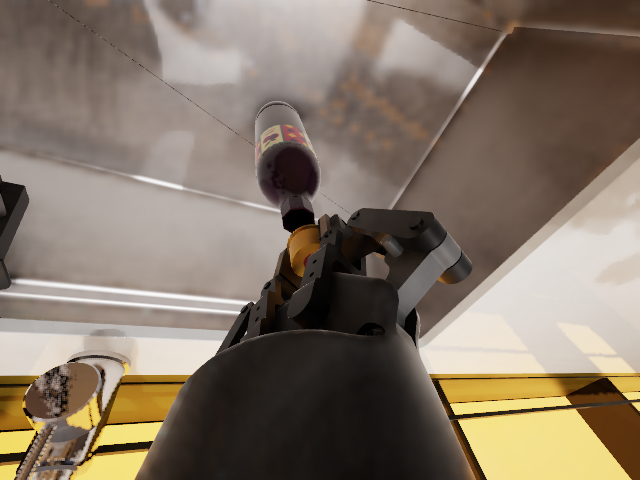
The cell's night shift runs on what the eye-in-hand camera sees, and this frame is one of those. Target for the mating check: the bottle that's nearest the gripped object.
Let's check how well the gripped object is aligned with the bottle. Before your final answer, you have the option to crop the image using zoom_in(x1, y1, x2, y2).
zoom_in(250, 180, 350, 280)
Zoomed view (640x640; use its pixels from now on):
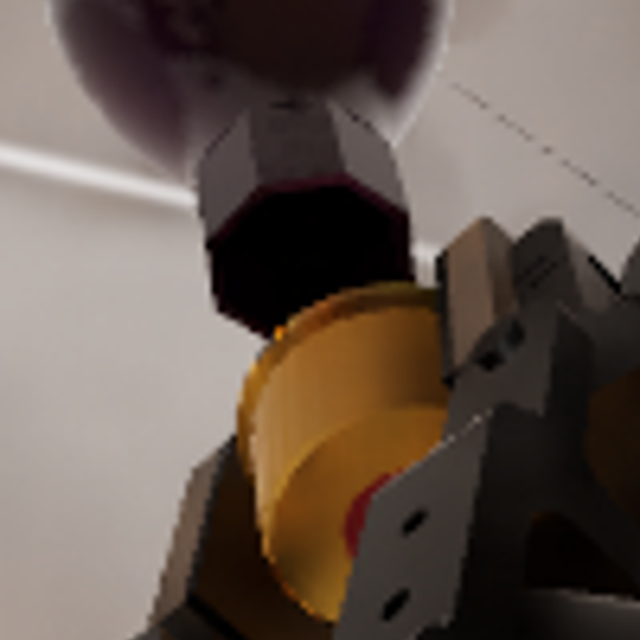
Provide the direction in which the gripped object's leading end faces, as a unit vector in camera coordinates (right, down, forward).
[-0.15, -0.52, 0.84]
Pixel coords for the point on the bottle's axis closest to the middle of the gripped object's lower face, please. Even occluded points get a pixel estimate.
(342, 409)
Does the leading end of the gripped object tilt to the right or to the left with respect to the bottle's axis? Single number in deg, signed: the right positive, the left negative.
0
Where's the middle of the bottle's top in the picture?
(312, 263)
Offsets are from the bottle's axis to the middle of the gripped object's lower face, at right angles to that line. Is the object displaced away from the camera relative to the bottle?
Yes
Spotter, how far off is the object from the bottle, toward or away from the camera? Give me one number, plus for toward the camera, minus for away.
-2.6 mm
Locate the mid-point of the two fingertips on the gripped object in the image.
(400, 424)
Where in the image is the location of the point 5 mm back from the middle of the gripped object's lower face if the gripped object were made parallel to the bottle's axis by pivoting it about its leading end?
(395, 448)
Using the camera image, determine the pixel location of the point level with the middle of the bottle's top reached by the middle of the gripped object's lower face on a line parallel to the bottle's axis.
(354, 272)
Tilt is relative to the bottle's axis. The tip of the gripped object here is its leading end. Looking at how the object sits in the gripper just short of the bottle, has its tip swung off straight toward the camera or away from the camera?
Its tip has swung 9° away from the camera.
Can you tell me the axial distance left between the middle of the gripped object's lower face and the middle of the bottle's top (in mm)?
26.4 mm
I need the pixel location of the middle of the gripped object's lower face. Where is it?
(388, 417)
